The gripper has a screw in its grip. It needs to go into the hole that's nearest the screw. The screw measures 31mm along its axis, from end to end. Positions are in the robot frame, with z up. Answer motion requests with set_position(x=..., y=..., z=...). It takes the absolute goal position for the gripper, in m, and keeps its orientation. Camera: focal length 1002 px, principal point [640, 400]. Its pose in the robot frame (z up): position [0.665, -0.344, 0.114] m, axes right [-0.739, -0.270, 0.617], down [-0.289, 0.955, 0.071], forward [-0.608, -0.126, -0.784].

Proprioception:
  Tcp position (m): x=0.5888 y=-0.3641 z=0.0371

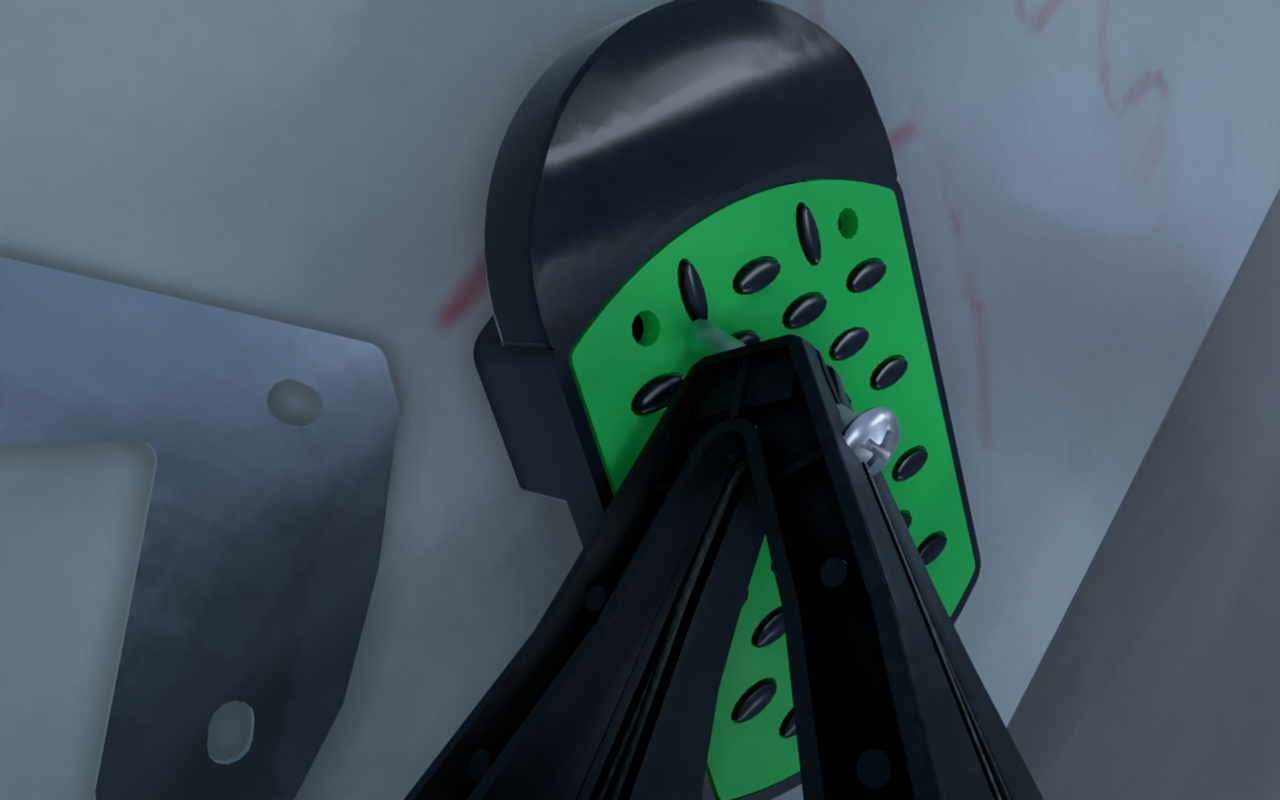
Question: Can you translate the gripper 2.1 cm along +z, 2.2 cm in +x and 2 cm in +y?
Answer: set_position(x=0.6108, y=-0.3441, z=0.0581)
